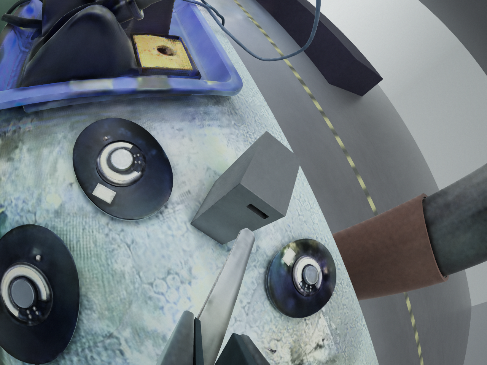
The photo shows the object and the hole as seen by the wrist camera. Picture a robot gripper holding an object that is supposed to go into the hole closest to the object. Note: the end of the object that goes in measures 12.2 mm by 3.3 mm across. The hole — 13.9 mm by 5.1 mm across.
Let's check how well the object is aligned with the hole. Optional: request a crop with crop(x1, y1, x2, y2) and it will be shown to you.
crop(180, 150, 340, 310)
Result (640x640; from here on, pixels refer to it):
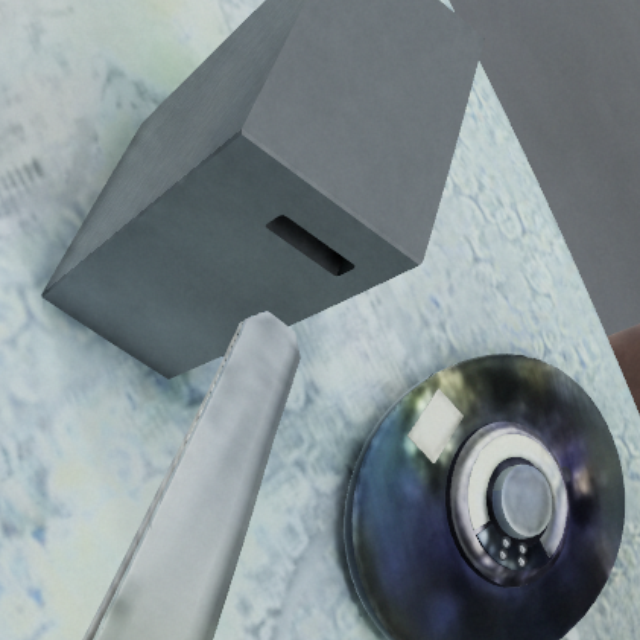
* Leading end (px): [276, 325]
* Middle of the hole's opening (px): [310, 246]
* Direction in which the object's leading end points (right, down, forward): [0.29, -0.57, 0.77]
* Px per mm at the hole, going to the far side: 3.8
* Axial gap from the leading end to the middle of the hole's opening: 0.0149 m
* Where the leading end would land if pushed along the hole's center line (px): [310, 240]
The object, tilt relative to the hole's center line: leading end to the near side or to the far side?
Far side
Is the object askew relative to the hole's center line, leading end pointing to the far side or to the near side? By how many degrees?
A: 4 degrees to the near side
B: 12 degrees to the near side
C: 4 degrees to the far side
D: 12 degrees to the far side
D
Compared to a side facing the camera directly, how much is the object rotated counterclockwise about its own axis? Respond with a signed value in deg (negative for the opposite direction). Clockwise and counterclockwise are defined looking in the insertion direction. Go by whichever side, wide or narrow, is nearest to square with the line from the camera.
-26
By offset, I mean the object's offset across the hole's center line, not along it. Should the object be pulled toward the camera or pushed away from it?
pushed
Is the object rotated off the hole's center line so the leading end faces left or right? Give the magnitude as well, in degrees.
1 degree left
